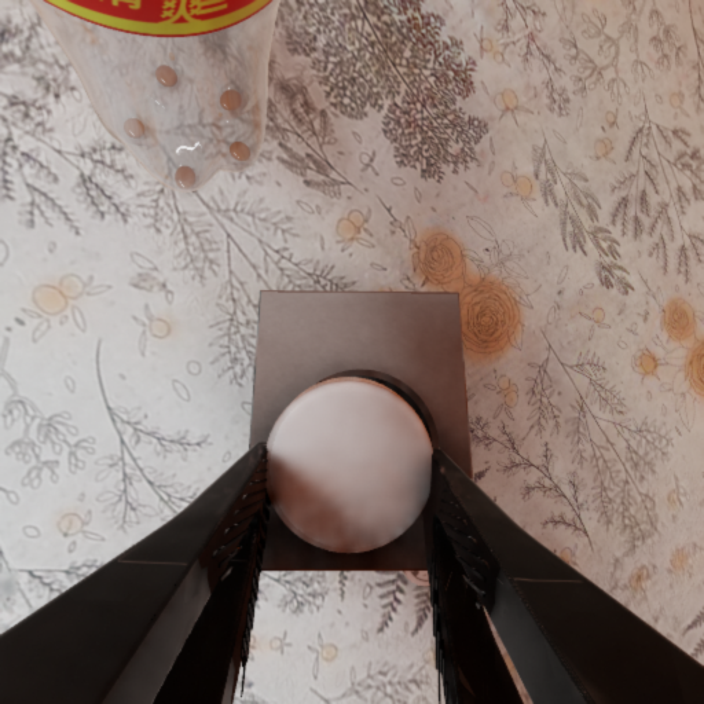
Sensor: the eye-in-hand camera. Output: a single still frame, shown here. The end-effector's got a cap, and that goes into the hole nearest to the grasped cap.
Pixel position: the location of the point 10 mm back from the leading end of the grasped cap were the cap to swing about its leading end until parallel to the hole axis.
(349, 452)
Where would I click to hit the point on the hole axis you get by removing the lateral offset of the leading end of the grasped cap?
(362, 444)
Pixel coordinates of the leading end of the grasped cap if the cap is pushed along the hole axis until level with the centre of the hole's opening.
(348, 454)
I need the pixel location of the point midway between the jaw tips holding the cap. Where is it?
(348, 465)
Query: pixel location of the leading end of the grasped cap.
(348, 453)
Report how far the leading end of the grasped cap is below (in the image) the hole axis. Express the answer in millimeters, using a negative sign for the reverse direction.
2.3
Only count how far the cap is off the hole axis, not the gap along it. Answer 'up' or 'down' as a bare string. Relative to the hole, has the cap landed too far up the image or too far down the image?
down
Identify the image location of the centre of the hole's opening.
(361, 445)
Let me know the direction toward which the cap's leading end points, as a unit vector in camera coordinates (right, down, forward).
[-0.02, 0.05, 1.00]
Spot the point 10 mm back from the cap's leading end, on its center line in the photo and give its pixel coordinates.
(349, 462)
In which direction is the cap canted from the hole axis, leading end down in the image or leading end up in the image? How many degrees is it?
up, 13°
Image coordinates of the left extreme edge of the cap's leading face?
(271, 453)
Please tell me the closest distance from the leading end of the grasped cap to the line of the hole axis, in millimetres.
4.1 mm
